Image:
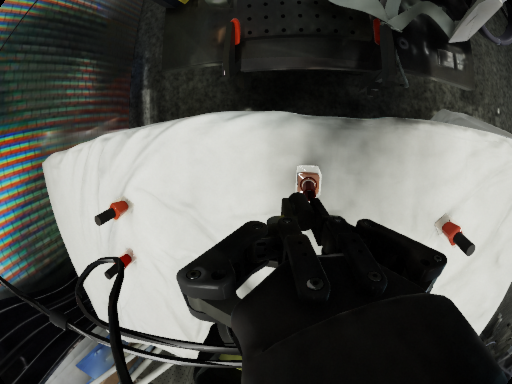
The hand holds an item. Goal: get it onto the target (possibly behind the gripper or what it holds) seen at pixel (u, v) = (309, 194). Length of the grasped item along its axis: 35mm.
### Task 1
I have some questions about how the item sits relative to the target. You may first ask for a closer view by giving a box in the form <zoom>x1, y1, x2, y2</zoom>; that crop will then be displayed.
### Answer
<zoom>250, 160, 350, 260</zoom>
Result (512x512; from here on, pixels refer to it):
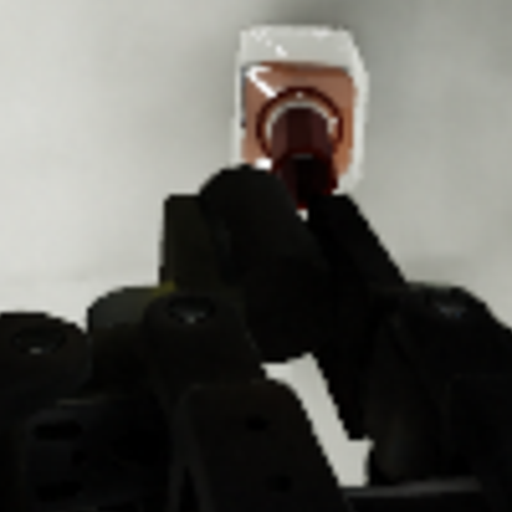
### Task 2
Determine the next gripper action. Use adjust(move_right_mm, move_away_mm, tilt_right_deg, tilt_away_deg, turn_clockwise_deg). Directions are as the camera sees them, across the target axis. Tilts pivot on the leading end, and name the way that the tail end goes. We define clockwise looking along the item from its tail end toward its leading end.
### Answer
adjust(10.8, 0.9, -11, -4, 0)
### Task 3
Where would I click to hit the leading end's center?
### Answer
(241, 211)
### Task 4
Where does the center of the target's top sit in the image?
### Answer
(304, 178)
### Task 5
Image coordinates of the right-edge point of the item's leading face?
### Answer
(291, 207)
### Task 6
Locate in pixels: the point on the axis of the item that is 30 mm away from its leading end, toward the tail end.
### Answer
(276, 297)
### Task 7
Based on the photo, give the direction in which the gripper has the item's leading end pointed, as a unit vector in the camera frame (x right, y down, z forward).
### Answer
[0.01, -0.36, 0.93]
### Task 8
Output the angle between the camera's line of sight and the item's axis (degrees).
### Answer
25.6 degrees
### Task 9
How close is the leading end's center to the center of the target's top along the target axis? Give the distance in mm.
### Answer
Unclear at this size: roughly 3 to 24 mm. A closer look would help.
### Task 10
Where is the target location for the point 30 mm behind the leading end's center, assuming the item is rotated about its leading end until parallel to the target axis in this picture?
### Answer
(235, 285)
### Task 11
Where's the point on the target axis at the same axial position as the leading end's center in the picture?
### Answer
(307, 216)
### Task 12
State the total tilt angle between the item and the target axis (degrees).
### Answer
11.6 degrees
